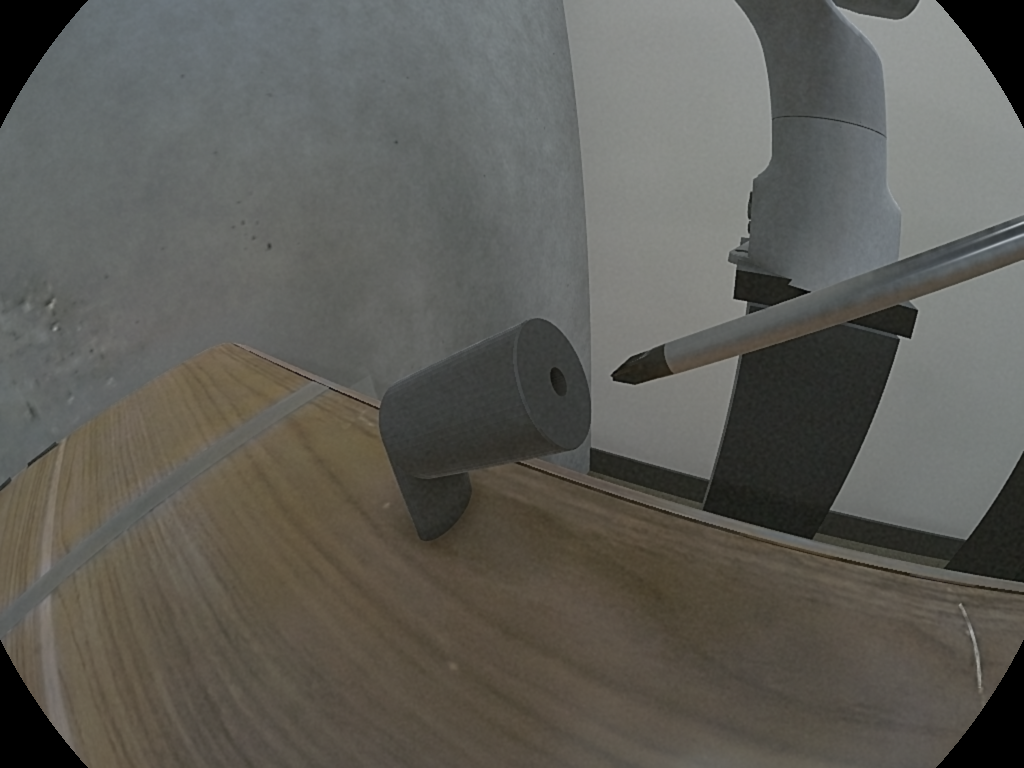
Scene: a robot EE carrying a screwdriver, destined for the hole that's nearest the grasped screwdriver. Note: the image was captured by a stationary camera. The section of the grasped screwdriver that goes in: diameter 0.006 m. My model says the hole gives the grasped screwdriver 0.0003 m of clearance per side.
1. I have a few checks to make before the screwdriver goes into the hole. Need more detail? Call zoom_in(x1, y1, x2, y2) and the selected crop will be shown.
zoom_in(500, 240, 750, 490)
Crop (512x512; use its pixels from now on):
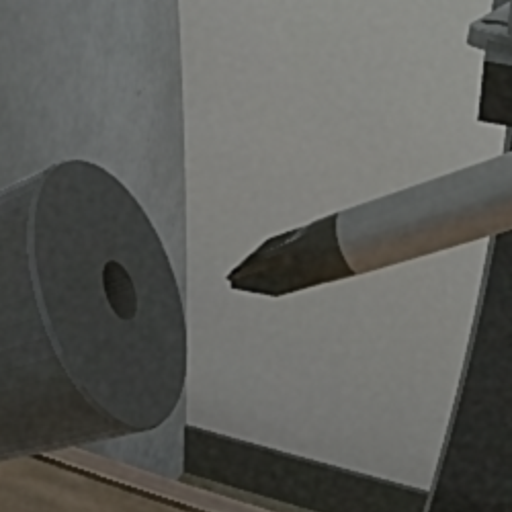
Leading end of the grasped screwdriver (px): [231, 280]
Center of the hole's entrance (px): [120, 290]
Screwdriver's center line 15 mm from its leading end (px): [362, 239]
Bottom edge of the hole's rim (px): [129, 320]
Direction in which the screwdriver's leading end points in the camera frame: [-0.63, 0.23, 0.74]
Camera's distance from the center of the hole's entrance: 8.5 cm
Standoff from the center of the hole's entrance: 12 mm
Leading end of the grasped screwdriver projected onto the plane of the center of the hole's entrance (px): [131, 312]
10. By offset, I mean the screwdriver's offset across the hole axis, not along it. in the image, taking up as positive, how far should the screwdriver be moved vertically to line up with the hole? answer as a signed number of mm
+3 mm
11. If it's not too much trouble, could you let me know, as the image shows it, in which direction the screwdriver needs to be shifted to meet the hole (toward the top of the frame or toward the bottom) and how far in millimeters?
Toward the top of the frame, 3 mm
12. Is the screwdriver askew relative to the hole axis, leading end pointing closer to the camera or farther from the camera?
Farther
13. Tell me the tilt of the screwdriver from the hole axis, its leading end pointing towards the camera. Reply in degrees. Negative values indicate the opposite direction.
-13
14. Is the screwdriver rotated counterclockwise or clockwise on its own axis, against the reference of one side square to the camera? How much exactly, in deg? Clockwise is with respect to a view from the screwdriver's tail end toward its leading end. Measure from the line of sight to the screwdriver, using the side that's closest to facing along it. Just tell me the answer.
18 deg counterclockwise
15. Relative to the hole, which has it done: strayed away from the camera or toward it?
away
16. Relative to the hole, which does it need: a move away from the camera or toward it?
toward
